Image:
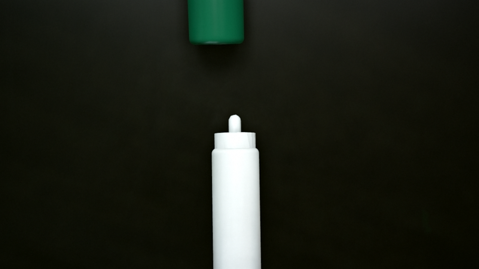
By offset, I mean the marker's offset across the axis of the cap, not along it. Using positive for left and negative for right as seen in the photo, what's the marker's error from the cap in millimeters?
-5.6 mm
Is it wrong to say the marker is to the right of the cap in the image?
No
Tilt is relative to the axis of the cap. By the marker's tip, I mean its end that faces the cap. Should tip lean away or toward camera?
toward
